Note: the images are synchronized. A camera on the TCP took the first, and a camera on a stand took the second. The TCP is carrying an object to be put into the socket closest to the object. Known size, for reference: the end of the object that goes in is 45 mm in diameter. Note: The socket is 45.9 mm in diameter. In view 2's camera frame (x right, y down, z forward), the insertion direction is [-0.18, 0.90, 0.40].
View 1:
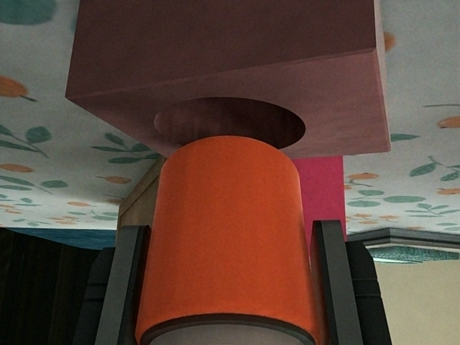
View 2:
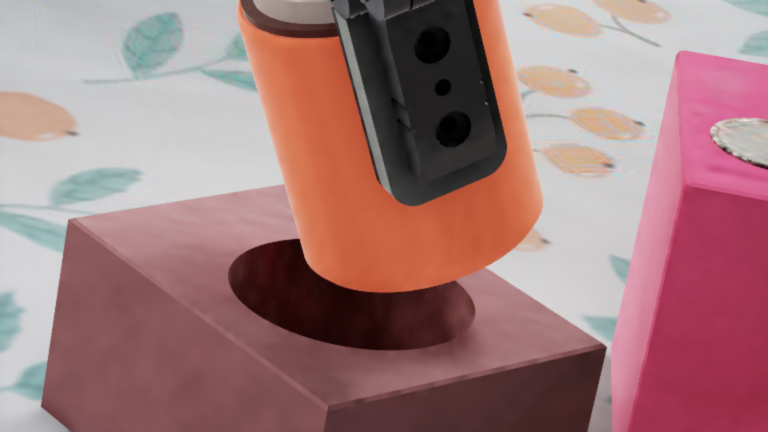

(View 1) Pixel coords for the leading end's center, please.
(230, 182)

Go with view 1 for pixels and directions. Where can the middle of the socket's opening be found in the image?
(230, 130)

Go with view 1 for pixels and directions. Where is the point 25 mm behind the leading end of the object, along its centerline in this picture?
(228, 252)

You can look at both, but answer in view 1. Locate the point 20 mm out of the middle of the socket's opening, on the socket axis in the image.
(227, 195)

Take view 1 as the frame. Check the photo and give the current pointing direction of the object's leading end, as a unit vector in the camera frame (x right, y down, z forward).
[0.02, -0.78, 0.63]

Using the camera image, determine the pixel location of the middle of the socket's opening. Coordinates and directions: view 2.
(352, 292)

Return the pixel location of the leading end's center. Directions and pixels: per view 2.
(424, 227)

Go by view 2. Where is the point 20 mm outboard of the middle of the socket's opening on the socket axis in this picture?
(371, 192)

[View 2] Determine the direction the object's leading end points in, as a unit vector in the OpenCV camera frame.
[0.22, 0.85, 0.49]

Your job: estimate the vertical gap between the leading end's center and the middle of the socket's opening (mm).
13.1

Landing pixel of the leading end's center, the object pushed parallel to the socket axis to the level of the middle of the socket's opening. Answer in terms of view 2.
(411, 292)

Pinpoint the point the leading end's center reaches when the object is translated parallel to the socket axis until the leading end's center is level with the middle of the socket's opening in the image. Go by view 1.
(231, 143)

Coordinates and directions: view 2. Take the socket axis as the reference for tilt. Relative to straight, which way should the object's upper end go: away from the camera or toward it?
Its upper end should go away from the camera.

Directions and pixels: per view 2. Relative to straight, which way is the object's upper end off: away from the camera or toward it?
Its upper end is off toward the camera.

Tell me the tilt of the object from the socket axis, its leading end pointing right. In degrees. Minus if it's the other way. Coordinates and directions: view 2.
+22

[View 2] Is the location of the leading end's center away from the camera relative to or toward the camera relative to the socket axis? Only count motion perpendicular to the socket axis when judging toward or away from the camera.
Away

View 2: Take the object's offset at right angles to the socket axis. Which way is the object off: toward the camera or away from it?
Away from the camera, 5.0 mm.

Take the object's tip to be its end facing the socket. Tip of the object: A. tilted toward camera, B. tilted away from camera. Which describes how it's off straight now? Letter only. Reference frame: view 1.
B

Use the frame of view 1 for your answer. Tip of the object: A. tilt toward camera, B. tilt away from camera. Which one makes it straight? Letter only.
A
